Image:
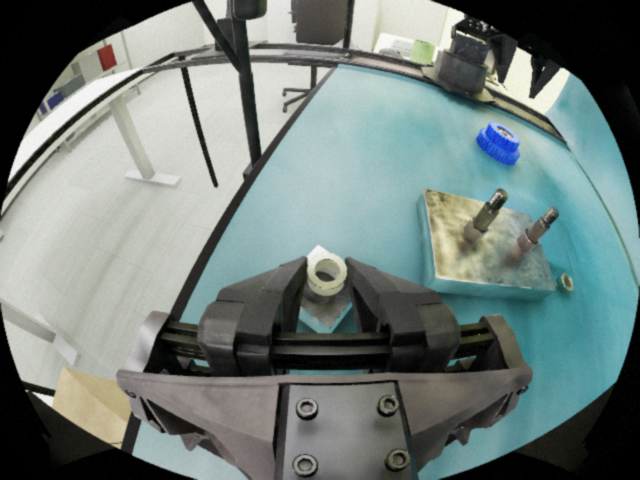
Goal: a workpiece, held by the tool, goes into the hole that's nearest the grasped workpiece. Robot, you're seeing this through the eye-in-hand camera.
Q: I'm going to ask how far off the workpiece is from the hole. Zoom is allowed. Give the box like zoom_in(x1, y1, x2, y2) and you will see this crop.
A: zoom_in(270, 220, 370, 320)
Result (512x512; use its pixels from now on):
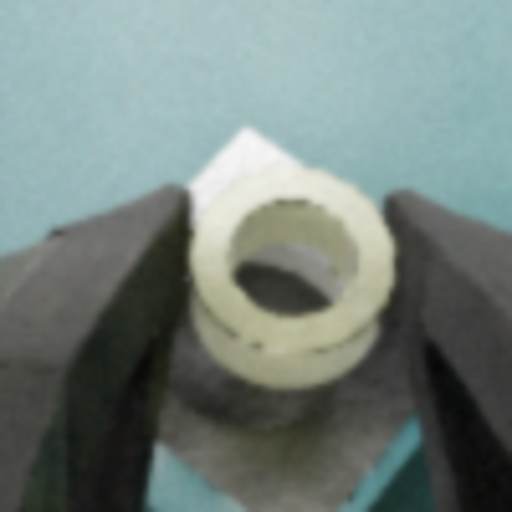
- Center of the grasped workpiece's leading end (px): [287, 297]
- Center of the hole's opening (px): [251, 330]
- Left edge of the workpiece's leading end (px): [190, 284]
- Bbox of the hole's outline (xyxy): [146, 238, 356, 428]
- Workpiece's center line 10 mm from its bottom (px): [292, 263]
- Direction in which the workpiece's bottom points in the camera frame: [-0.04, 0.54, 0.84]
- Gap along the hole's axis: 0.0039 m
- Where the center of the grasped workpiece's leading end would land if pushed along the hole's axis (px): [285, 310]
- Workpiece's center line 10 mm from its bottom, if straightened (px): [293, 260]

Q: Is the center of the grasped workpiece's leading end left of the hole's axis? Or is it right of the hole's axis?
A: Right

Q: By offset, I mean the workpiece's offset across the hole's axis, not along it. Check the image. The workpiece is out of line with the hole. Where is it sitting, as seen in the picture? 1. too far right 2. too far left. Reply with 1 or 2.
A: 1

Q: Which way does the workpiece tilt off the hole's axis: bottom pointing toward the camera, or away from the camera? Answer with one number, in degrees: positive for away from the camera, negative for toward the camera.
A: 2.4

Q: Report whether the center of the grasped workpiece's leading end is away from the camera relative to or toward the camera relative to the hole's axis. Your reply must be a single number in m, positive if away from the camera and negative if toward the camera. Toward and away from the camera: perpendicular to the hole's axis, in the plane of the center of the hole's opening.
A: 0.0035
